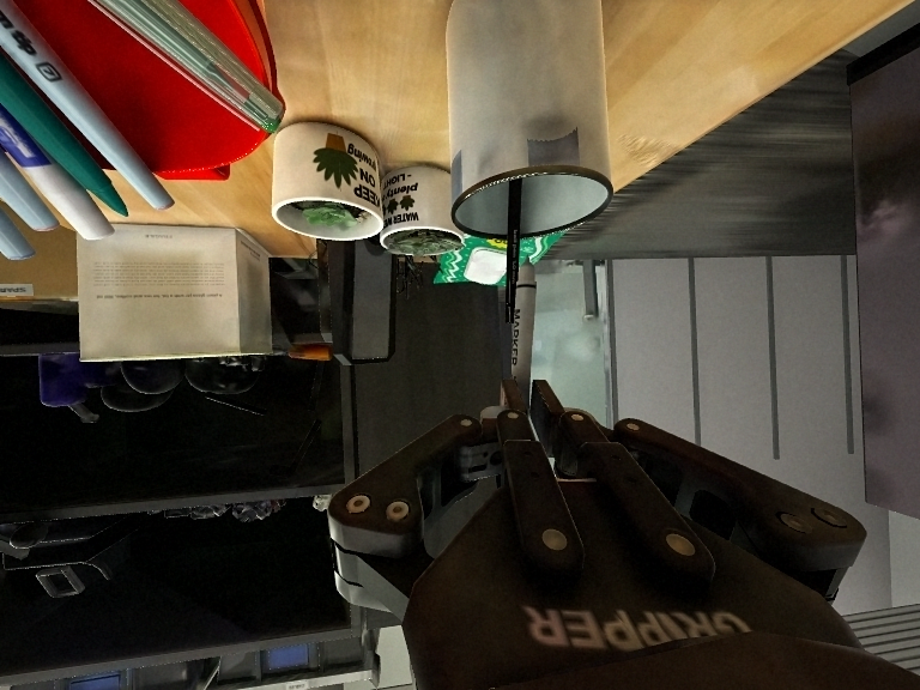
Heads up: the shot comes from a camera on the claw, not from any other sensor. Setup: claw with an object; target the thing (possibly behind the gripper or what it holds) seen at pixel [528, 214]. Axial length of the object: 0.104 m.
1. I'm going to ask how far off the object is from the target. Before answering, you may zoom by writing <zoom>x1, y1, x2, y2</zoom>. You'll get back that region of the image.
<zoom>360, 110, 680, 430</zoom>
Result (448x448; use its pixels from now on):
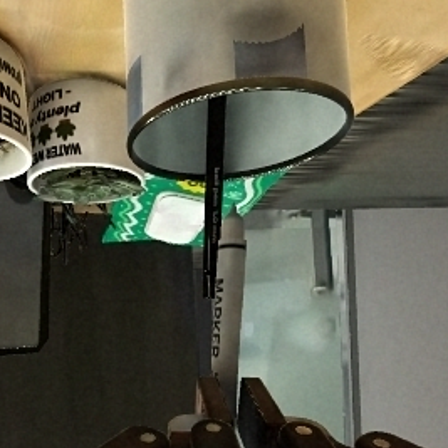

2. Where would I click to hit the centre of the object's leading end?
(233, 202)

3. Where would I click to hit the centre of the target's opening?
(234, 145)

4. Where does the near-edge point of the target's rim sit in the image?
(232, 92)

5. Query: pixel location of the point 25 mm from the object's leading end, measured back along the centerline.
(230, 267)

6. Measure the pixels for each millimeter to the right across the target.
3.0

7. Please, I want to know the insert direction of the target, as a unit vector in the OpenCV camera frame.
[-0.05, -1.00, 0.01]

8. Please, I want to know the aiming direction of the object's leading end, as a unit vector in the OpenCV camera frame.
[0.05, -1.00, 0.02]

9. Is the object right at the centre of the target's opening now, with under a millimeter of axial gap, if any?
no

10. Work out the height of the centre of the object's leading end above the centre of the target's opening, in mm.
14.5

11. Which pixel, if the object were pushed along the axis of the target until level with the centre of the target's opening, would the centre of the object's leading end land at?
(231, 164)

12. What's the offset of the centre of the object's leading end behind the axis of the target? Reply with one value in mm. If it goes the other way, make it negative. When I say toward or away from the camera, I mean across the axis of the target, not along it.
17.0

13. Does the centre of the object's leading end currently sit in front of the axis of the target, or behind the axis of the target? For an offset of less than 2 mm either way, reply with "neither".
behind

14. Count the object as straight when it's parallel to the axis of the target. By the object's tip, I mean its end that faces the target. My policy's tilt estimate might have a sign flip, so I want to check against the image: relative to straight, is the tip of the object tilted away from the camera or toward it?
The tip is tilted away from the camera.

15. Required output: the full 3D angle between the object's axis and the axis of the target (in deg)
6
